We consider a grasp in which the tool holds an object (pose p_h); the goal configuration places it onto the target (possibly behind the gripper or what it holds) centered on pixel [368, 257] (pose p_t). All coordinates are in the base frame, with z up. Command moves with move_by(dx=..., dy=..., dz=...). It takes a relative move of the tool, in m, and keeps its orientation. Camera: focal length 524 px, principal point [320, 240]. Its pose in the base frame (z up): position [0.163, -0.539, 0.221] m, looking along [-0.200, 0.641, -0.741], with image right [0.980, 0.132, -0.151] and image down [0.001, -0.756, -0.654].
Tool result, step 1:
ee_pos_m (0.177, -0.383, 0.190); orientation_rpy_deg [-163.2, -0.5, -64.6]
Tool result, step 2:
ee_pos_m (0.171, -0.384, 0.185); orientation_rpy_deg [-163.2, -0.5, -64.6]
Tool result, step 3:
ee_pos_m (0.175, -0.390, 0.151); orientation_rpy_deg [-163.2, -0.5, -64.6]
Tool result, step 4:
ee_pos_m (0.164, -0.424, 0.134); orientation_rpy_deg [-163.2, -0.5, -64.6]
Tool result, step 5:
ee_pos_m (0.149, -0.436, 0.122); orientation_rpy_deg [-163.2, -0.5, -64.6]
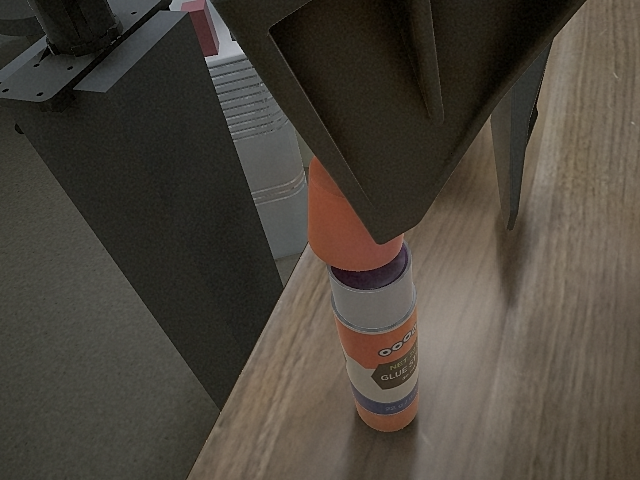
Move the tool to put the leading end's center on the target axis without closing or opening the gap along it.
move_by(dx=0.004, dy=-0.004, dz=0.000)
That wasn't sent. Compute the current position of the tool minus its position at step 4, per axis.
(-0.015, -0.012, -0.012)
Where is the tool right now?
(0.149, -0.436, 0.122)
